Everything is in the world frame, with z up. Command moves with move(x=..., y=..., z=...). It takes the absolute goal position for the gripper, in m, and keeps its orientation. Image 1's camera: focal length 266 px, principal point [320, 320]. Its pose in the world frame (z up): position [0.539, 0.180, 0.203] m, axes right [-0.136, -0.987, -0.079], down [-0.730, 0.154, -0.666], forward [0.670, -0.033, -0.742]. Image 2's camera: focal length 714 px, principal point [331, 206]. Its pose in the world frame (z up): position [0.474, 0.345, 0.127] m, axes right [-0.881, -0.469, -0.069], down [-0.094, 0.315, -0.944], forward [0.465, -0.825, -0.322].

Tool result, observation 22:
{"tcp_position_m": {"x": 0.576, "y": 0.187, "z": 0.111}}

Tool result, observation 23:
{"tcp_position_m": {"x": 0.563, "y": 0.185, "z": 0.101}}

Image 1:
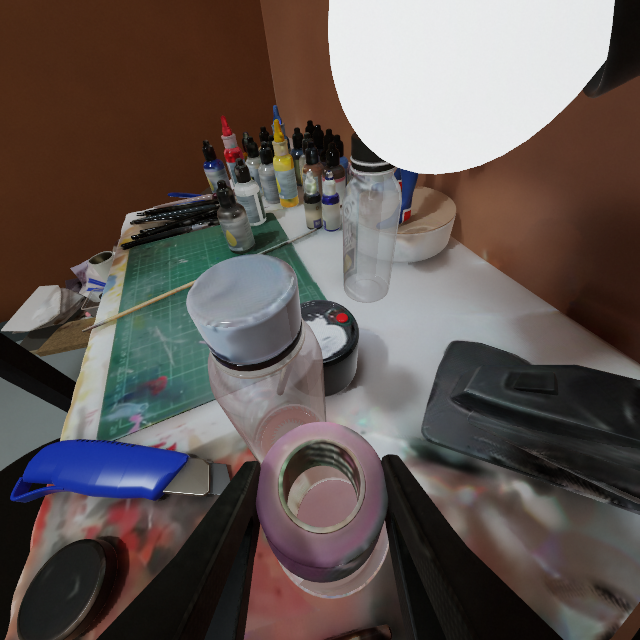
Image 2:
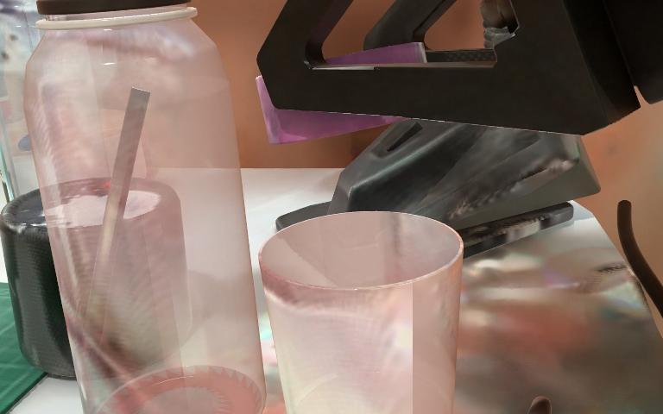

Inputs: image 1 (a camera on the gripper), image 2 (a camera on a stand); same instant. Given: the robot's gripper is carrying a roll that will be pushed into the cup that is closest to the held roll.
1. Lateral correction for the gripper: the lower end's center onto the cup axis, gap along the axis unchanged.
move(x=0.563, y=0.184, z=0.101)
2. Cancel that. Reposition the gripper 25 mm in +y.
move(x=0.563, y=0.210, z=0.101)
